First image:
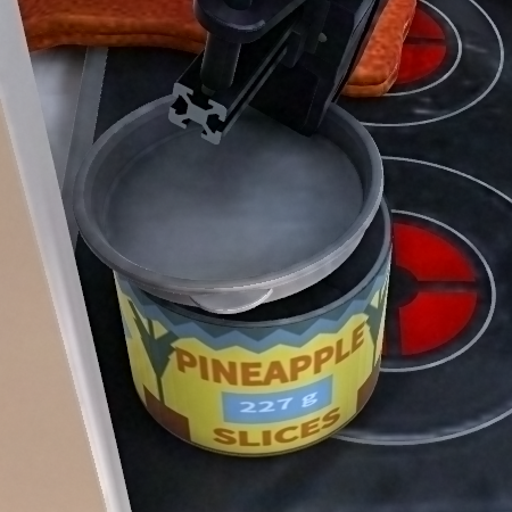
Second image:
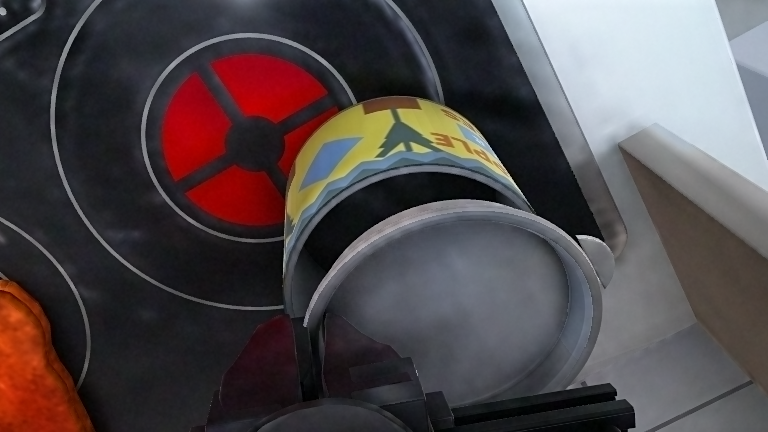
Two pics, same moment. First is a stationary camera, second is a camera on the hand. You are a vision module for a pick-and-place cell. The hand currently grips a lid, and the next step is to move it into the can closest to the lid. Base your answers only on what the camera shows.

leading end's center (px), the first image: x=238, y=209
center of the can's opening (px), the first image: x=254, y=220
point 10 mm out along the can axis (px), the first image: x=253, y=189
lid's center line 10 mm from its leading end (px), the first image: x=230, y=176
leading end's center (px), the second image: x=445, y=311
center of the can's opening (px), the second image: x=421, y=291
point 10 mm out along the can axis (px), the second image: x=427, y=314
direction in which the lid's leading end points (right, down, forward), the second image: [-0.14, -0.52, 0.84]
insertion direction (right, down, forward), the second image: [-0.10, -0.42, 0.90]
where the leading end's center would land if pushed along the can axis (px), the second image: x=440, y=294
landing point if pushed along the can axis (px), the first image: x=239, y=231

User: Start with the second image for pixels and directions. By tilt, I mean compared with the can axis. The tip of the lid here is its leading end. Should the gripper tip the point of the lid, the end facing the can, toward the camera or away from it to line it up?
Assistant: Away from it

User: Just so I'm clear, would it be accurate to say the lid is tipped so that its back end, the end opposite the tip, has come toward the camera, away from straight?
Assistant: No

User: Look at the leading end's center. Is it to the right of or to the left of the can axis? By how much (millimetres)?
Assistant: right, 4.0 mm

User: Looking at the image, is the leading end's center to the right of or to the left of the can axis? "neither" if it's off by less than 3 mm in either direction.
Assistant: right

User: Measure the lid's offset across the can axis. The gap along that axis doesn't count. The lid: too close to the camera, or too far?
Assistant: Too far

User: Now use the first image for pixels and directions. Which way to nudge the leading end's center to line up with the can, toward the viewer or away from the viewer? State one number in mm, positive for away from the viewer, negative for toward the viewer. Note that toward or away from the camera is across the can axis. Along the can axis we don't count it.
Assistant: +3.2
